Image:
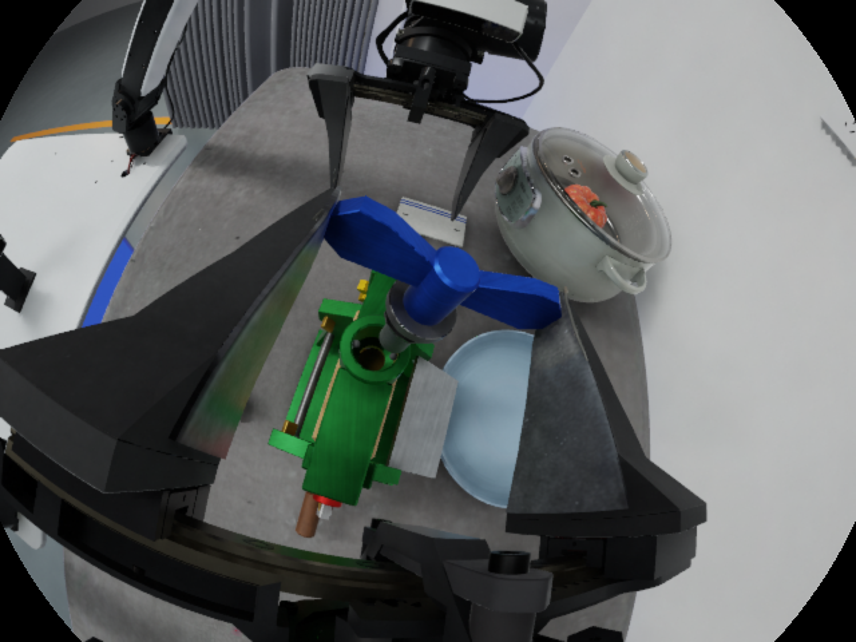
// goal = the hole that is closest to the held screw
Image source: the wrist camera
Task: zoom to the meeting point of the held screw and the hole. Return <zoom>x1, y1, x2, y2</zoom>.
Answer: <zoom>320, 270, 460, 410</zoom>
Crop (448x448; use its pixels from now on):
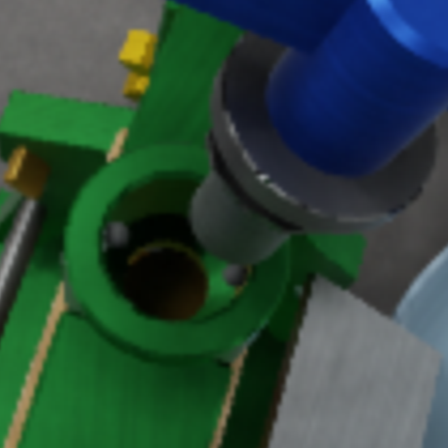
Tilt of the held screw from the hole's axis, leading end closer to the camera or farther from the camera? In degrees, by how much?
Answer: Closer, 7.9°
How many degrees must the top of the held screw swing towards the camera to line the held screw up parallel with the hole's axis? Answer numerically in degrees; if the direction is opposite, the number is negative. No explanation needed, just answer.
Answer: 7.9
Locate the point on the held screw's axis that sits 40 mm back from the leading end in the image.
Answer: (379, 61)
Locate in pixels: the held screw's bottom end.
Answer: (232, 224)
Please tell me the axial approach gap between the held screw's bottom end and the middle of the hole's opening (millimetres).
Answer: 7.7 mm
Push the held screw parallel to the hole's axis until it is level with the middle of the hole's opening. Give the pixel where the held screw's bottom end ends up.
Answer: (222, 243)
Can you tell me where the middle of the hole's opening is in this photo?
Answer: (178, 245)
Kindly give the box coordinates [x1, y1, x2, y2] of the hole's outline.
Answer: [101, 174, 254, 321]
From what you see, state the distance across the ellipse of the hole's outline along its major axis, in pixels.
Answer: 154 px
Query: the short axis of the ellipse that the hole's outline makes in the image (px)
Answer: 144 px
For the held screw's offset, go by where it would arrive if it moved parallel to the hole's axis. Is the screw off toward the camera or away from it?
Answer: away
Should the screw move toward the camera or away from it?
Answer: toward
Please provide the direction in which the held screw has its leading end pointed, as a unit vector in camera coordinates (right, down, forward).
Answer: [-0.43, 0.43, 0.79]
